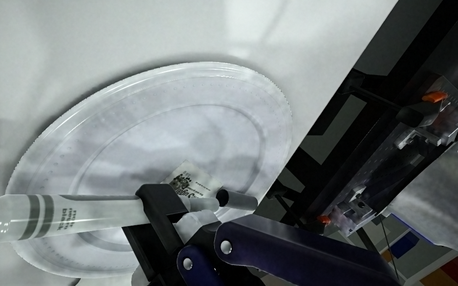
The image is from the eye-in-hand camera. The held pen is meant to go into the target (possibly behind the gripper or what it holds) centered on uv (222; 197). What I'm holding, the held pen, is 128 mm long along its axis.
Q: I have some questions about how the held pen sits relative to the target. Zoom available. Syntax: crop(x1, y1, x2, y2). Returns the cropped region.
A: crop(170, 160, 270, 260)
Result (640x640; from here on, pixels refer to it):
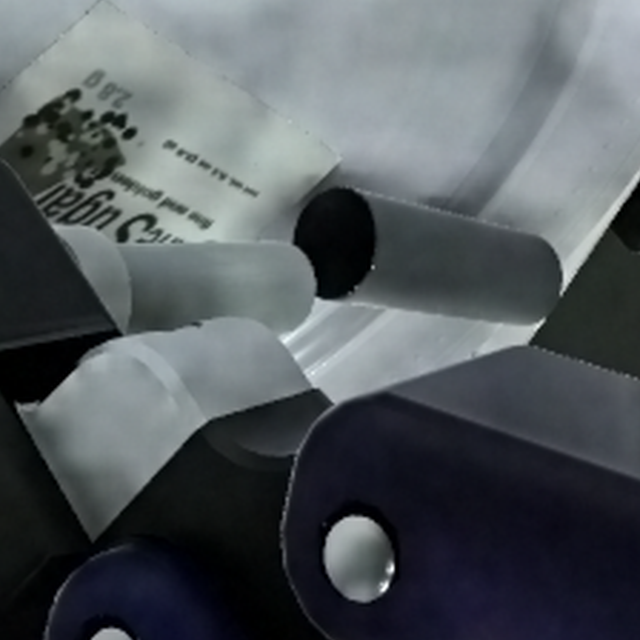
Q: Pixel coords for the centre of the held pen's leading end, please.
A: (278, 287)
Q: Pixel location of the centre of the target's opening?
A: (333, 242)
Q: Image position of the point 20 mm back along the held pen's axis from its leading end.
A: (176, 293)
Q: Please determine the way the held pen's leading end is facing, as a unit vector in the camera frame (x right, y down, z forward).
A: [0.49, 0.21, 0.85]
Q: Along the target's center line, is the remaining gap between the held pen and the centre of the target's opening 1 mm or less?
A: no
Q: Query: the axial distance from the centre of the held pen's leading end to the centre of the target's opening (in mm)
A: 11.9 mm
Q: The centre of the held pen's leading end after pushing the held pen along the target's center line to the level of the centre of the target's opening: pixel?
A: (340, 296)
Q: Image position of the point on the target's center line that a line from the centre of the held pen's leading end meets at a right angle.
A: (271, 230)
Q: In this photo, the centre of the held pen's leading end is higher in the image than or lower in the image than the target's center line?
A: lower
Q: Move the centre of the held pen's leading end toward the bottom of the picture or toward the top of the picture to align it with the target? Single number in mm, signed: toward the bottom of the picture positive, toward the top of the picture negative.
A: -6.5
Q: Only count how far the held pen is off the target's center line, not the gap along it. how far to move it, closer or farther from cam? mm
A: farther, 2.7 mm
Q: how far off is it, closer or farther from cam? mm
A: closer, 2.7 mm
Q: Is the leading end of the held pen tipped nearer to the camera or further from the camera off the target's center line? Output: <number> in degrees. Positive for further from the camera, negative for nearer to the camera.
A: +10
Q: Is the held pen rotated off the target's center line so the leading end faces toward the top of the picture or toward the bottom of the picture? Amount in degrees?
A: up, 6 deg
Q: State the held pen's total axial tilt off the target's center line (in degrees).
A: 11 deg
